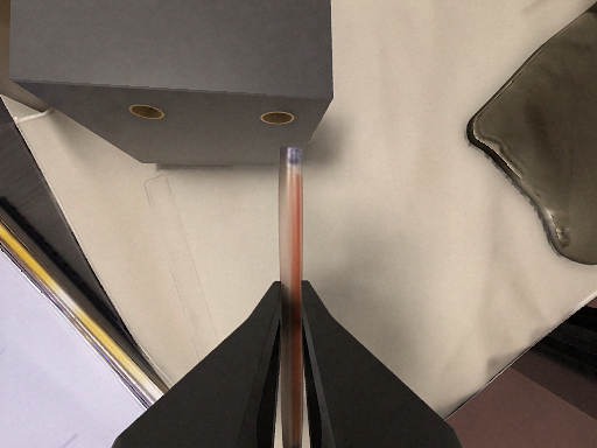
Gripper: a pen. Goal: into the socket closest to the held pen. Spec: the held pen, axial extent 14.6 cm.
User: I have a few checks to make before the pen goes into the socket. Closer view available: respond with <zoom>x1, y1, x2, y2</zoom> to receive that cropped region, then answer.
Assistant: <zoom>200, 80, 370, 250</zoom>
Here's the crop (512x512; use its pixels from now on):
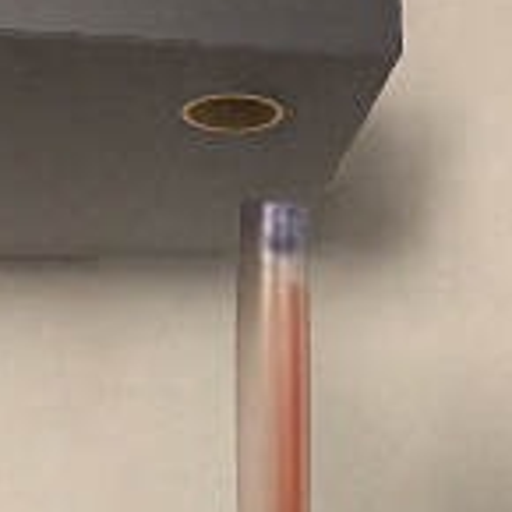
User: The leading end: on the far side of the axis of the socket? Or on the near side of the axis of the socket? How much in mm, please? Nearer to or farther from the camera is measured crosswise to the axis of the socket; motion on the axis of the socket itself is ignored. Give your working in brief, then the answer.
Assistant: Leading end at (273, 204), socket at (232, 113)
Gap along the axis ≈ 10.5 mm
Pushed straight in, it lands at (271, 128)
Its miss has a component of 14.1 px to the far side
Scale that way ≈ 3.19 px/mm
Offset = 14.1 / 3.19 = 4.4 mm
Answer: Far side, 4.4 mm
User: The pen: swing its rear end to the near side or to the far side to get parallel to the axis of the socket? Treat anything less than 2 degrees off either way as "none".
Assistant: Near side
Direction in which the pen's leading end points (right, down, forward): [0.00, -1.00, -0.05]
